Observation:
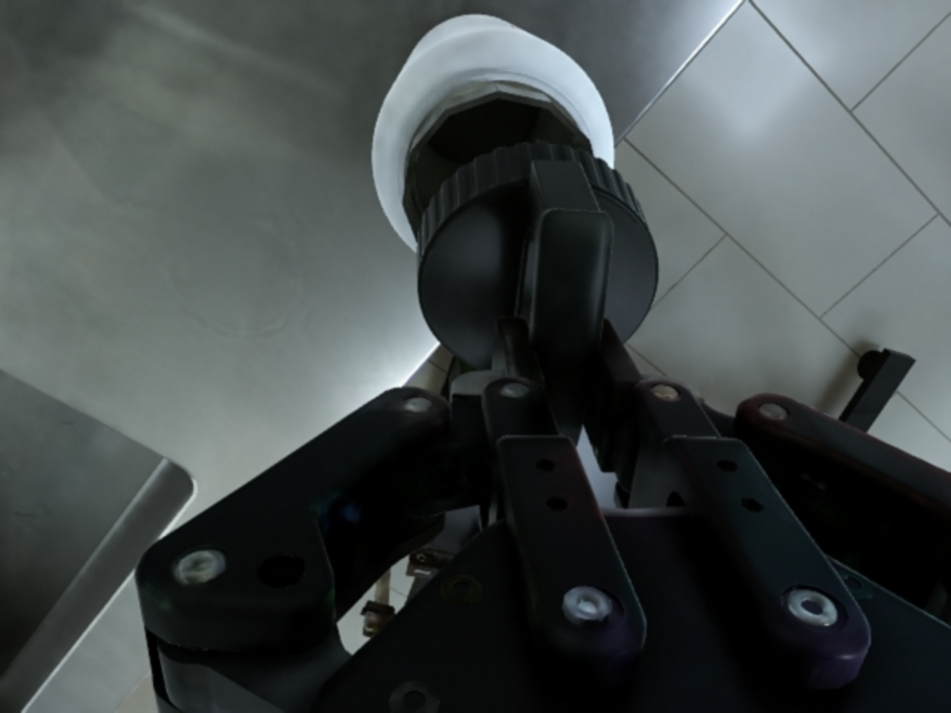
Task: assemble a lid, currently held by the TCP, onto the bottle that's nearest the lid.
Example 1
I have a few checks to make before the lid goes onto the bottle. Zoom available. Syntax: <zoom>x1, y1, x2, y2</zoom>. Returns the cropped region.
<zoom>190, 40, 670, 520</zoom>
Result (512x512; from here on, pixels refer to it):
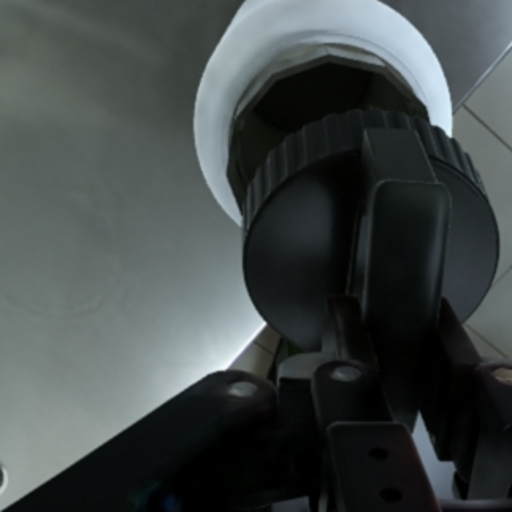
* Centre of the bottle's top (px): [332, 168]
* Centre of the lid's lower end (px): [362, 224]
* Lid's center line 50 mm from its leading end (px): [384, 337]
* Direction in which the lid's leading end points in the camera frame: [-0.04, -0.64, 0.76]
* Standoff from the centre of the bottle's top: 13.3 mm
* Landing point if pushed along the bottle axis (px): [358, 209]
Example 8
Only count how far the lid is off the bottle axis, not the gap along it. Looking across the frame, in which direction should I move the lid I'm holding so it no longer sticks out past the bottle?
To the left.
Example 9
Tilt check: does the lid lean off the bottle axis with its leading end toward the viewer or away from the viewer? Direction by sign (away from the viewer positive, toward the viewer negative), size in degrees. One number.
-11
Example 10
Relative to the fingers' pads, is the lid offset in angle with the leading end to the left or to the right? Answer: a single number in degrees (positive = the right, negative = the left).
0
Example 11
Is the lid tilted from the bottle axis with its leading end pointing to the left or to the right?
Right
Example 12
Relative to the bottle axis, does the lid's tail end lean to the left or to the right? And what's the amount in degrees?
Left, 3°
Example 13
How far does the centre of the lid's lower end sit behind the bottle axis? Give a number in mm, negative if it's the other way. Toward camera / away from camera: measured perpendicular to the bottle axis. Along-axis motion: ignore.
14.5
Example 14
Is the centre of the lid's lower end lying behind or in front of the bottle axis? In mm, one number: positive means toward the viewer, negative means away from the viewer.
-14.5
